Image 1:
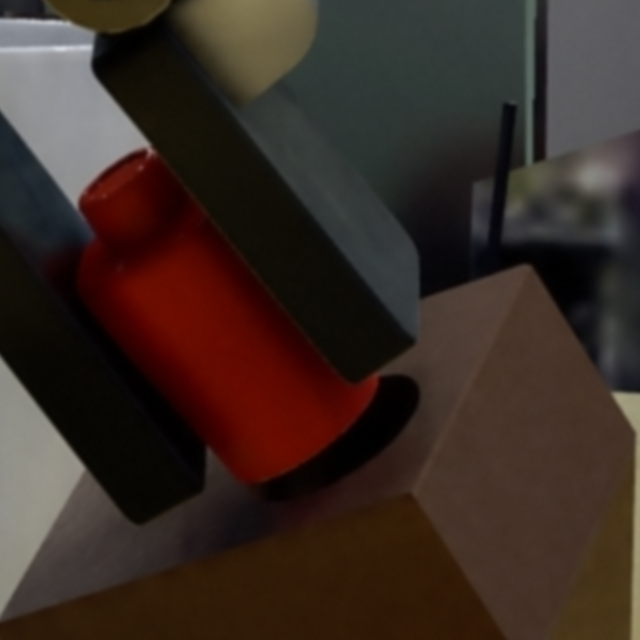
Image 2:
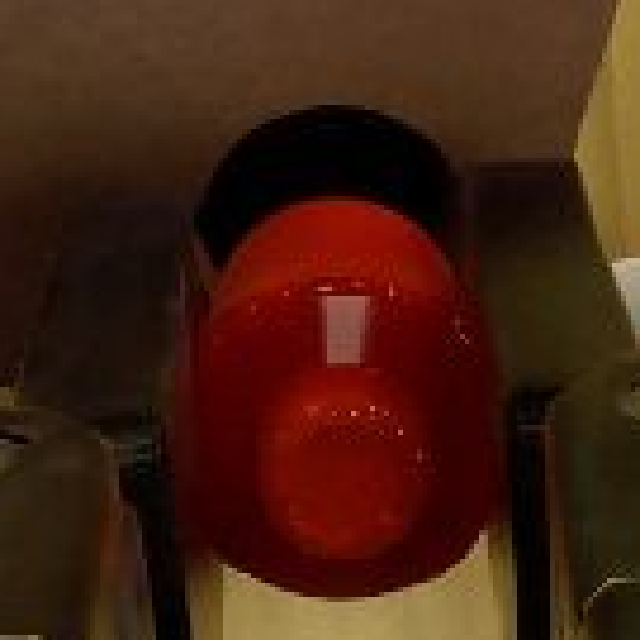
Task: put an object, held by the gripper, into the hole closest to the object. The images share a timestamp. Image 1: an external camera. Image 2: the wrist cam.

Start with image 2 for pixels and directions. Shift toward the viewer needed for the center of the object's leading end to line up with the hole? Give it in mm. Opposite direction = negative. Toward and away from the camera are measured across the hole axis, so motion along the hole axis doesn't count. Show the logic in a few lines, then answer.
Image 2: leading end at (338, 315), hole at (335, 241)
Image 1: leading end at (307, 427), hole at (332, 437)
Let g be the gap along the axis, d the offset away from image 2's camera, and s the offset to the right in image 2
s ≈ -1.2 mm
In image 2 it looks 4.5 mm out along the axis: 0.33 g + 0.95 d + 0.01 s = 4.5
In image 1 it looks 1.9 mm out along the axis: 0.92 g - 0.38 d - 0.02 s = 1.9
Solving: g = 3.5 mm, d = 3.5 mm
=> 3.5

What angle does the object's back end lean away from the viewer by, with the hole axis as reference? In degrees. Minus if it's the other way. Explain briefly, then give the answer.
Leading end at (338, 315)
20 mm back along its center line: (342, 424)
If it were straight, that would be at (374, 441)
The difference has a component of 25.7 px toward the viewer
At about 16.87 px/mm, that's 25.7 / 16.87 = 1.5 mm
Its back end leans asin(1.5 / 20) = 4° that way, so its leading end points away from the viewer
=> -4
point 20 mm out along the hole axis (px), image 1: (216, 258)
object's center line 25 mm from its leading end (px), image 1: (140, 206)
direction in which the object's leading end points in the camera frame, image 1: [0.59, 0.77, 0.23]
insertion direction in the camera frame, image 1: [0.53, 0.79, 0.32]
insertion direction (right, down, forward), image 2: [-0.16, -0.36, 0.92]
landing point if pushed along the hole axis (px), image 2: (332, 296)
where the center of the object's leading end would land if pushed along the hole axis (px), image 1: (327, 458)

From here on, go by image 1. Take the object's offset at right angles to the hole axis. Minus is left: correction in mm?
1.4 mm

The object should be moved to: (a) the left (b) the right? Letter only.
b

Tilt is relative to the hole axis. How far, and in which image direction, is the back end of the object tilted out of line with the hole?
4° to the left

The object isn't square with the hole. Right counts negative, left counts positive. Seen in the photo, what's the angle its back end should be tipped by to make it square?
-4°
